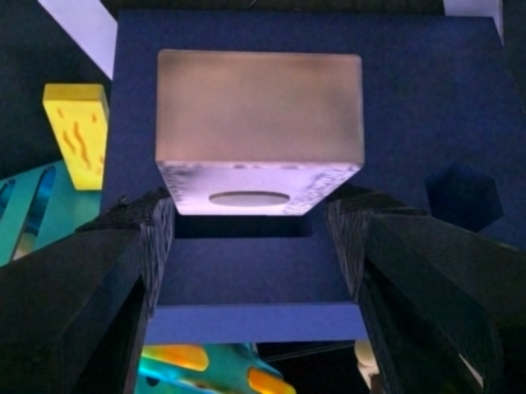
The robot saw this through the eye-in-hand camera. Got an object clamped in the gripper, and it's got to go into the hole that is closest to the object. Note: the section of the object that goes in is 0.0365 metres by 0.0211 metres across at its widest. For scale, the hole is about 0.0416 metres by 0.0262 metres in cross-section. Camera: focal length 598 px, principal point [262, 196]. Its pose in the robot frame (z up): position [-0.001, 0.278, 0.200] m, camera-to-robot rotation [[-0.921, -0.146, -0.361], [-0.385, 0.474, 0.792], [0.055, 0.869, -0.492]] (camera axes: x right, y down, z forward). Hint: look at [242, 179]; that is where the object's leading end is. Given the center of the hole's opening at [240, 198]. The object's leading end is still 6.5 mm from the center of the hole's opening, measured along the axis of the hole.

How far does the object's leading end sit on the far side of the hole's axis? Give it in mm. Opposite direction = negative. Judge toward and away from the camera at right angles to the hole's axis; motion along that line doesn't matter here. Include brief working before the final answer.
Leading end at [242, 179], hole at [240, 198]
Gap along the axis ≈ 6.5 mm
Pushed straight in, it lands at [241, 190]
Its miss has a component of 7.6 px to the far side
Scale that way ≈ 2.88 px/mm
Offset = 7.6 / 2.88 = 2.6 mm
=> 2.6

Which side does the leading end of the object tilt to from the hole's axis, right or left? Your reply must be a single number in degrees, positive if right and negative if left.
-2

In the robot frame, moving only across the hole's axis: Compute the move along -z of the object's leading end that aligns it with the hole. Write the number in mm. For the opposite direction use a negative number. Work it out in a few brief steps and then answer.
Move right ≈ 0.0 mm, along [-0.94, -0.31, 0.11]
Move to the far side ≈ -2.6 mm, along [-0.11, -0.03, -0.99]
z: 0.0 × 0.11 + -2.6 × -0.99 = 2.6 mm
=> -2.6

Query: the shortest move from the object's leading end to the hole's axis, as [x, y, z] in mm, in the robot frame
[0.3, 0.1, 2.6]

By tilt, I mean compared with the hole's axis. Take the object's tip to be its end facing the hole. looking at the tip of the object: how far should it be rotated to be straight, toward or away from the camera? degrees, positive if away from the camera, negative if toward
-21°

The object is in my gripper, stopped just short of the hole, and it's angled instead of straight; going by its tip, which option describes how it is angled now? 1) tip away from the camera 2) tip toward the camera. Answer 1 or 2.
1

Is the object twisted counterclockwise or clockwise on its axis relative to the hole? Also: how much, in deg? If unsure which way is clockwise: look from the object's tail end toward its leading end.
Clockwise, 1°

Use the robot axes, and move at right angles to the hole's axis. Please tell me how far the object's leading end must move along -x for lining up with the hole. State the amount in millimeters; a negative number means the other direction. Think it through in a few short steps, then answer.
Move right ≈ 0.0 mm, along [-0.94, -0.31, 0.11]
Move to the far side ≈ -2.6 mm, along [-0.11, -0.03, -0.99]
x: 0.0 × -0.94 + -2.6 × -0.11 = 0.3 mm
=> -0.3

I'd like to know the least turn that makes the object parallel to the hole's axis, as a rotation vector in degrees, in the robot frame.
[20, 7, 0]

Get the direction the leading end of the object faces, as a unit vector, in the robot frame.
[-0.30, 0.88, -0.36]
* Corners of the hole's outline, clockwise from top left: [171, 161], [305, 161], [313, 237], [168, 238]
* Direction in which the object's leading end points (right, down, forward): [-0.08, 0.15, 0.99]
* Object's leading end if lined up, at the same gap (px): [241, 187]
